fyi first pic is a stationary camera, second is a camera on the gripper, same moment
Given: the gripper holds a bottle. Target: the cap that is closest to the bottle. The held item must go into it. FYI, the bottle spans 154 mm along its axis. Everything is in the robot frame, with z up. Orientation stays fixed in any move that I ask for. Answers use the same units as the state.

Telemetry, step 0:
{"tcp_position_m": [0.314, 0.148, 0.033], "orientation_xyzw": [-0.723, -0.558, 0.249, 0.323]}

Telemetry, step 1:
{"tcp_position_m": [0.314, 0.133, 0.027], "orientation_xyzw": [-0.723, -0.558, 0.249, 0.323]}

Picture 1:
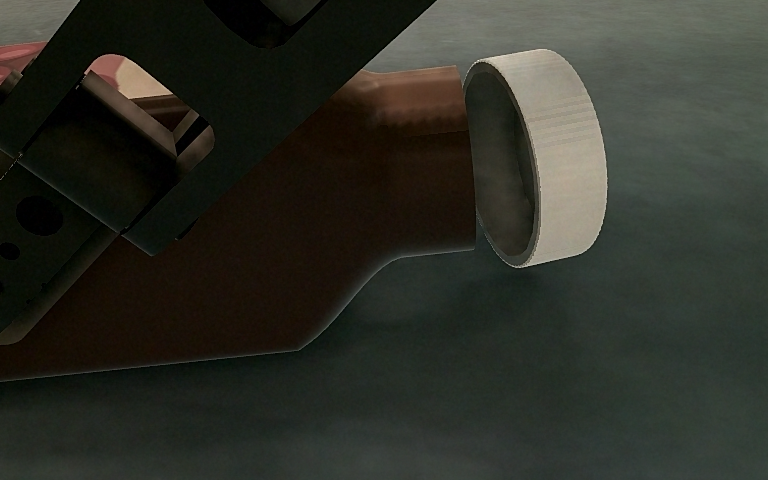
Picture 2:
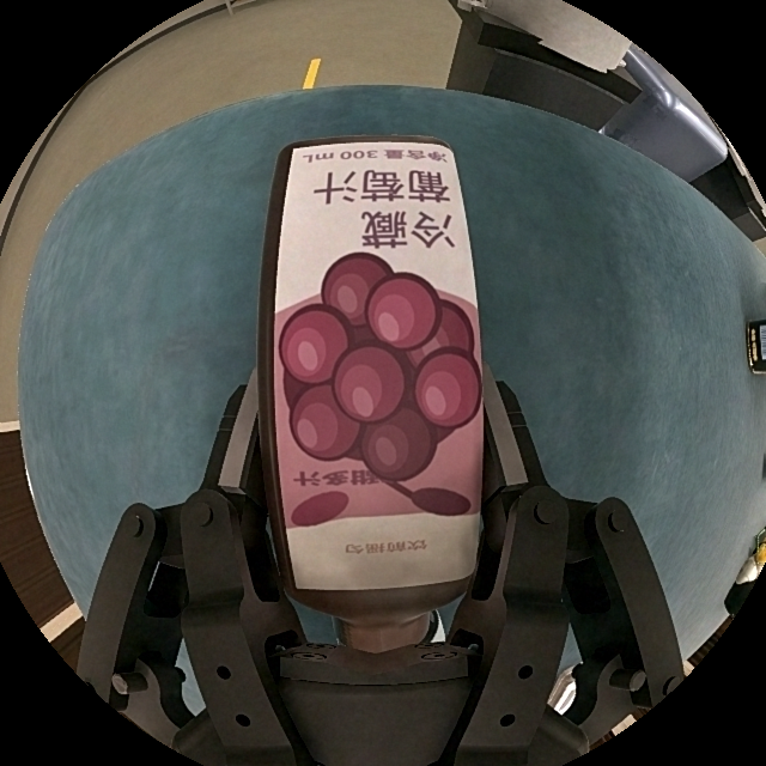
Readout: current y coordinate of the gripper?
0.133

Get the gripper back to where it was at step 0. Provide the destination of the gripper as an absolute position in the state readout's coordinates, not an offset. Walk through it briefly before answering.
Now at [0.314, 0.133, 0.027]
Move by [0.000, 0.015, 0.006]
x: 0.314 + 0.000 = 0.314
y: 0.133 + 0.015 = 0.148
z: 0.027 + 0.006 = 0.033
So: [0.314, 0.148, 0.033]

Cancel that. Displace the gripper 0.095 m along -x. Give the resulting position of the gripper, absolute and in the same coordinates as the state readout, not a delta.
[0.219, 0.133, 0.027]
